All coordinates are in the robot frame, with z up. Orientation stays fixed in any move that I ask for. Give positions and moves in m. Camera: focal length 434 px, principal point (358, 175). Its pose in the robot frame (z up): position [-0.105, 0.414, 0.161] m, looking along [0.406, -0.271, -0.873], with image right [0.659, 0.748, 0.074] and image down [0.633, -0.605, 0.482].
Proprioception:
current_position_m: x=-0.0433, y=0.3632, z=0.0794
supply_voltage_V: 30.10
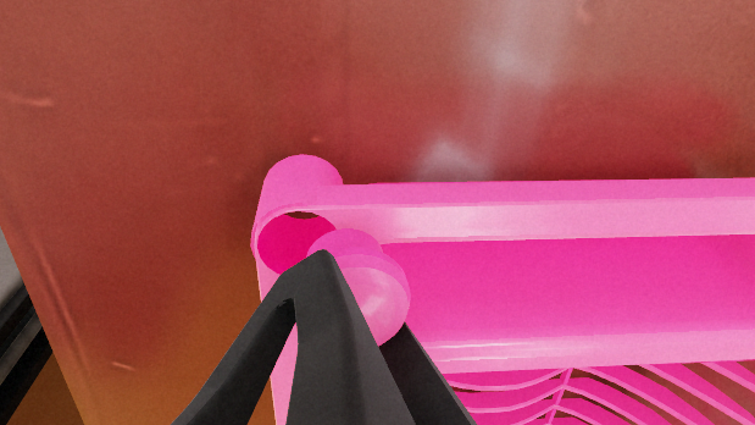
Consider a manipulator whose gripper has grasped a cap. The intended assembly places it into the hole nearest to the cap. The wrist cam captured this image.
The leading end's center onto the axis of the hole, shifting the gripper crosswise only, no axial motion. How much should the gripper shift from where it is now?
x=-0.0103, y=-0.0079, z=0.0000

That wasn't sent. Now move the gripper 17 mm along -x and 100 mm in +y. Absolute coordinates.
x=-0.0603, y=0.4632, z=0.0794
